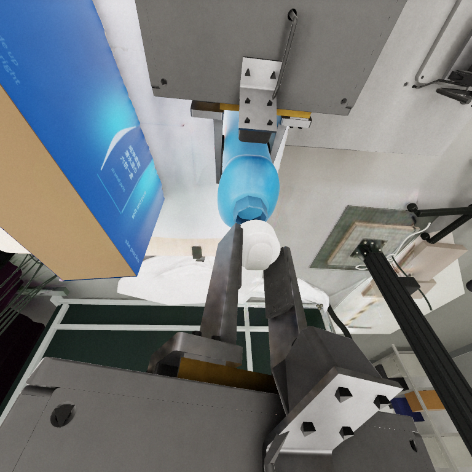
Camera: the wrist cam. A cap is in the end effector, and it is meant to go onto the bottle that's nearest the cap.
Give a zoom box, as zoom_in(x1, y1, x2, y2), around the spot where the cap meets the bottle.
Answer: zoom_in(210, 190, 320, 300)
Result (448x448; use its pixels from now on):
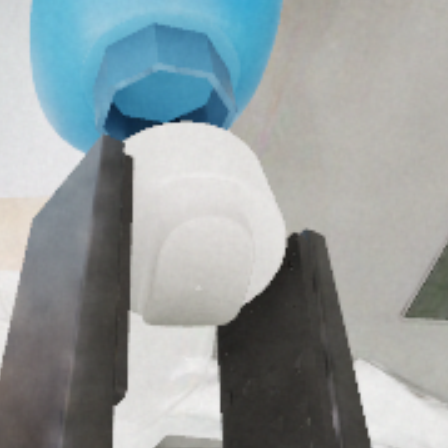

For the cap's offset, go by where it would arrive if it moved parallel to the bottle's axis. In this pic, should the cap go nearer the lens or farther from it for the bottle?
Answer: Nearer

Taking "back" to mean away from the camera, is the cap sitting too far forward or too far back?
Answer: too far back

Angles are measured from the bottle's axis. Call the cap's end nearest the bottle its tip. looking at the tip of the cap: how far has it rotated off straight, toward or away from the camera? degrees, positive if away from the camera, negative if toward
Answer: +10°

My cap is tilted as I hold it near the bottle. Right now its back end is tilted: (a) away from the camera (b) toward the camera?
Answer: b

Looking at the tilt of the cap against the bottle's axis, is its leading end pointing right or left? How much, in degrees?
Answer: left, 3 degrees

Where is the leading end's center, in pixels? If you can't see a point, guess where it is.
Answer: [177, 197]

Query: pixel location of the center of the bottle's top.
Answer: [165, 119]

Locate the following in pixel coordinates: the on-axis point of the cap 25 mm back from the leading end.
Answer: [198, 290]

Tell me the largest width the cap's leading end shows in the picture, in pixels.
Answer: 175 px

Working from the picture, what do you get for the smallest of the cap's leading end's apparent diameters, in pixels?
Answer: 139 px

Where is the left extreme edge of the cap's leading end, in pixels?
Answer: [91, 210]

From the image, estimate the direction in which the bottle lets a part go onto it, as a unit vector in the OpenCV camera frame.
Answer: [-0.03, -0.71, 0.70]

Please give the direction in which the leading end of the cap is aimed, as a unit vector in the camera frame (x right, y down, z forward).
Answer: [-0.07, -0.58, 0.81]

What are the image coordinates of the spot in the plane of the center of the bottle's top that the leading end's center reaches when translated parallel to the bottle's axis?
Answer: [170, 141]
